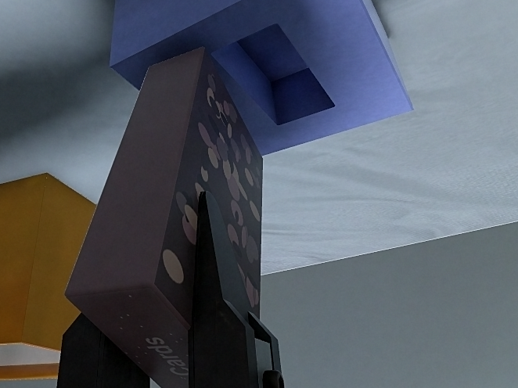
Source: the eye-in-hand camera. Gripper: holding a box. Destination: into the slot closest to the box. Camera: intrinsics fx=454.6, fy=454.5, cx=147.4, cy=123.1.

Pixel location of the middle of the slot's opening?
(277, 81)
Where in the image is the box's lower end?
(208, 114)
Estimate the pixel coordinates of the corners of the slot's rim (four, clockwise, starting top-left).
(209, 53), (276, 22), (336, 106), (277, 125)
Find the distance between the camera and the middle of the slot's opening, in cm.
18.4 cm
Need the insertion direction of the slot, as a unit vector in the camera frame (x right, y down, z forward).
[0.02, -0.84, 0.55]
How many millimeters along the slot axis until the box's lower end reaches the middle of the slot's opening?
14.9 mm
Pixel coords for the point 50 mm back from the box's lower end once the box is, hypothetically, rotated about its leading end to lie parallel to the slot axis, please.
(216, 246)
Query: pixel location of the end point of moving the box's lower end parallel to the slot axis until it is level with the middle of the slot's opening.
(206, 83)
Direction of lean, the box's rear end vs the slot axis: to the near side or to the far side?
Near side
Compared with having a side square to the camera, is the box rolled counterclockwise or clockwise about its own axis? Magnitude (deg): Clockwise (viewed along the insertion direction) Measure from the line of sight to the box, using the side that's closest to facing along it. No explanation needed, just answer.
Counterclockwise, 32°
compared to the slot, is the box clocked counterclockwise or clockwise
clockwise
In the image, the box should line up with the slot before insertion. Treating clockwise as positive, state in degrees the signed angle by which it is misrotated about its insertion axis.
+6°
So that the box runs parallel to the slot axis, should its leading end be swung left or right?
Left
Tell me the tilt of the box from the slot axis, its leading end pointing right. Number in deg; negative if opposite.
6
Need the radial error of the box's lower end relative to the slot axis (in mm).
27.2 mm
